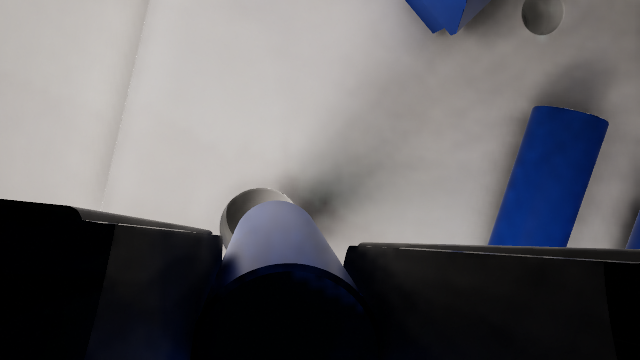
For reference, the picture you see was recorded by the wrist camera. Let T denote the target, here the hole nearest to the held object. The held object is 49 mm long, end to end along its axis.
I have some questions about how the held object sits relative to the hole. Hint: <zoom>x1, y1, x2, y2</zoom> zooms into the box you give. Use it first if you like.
<zoom>160, 80, 440, 360</zoom>
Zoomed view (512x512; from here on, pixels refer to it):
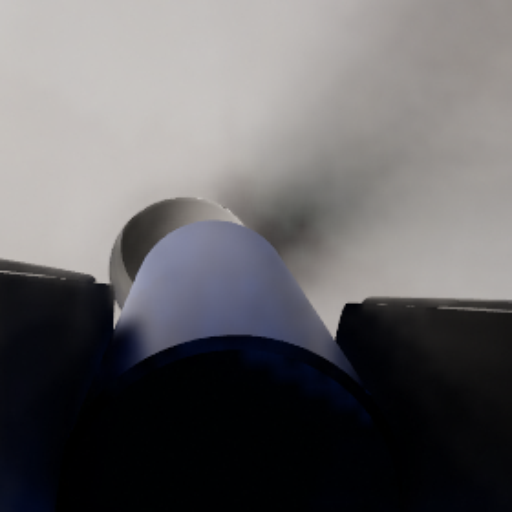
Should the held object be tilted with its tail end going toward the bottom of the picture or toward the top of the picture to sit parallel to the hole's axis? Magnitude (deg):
Down, 5°
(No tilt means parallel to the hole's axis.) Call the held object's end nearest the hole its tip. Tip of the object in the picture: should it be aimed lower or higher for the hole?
higher
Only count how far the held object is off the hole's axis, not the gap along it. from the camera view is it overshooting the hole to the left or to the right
to the right
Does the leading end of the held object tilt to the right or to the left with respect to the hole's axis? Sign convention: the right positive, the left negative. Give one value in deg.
0
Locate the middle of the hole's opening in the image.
(185, 270)
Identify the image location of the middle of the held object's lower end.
(213, 297)
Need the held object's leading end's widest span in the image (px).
158 px
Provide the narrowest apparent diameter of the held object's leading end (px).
153 px
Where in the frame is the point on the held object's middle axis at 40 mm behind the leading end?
(226, 441)
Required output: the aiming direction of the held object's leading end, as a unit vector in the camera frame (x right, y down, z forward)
[-0.11, -0.06, 0.99]
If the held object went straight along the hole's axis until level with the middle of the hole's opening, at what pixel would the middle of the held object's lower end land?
(212, 270)
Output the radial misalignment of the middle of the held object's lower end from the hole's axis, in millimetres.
3.0 mm
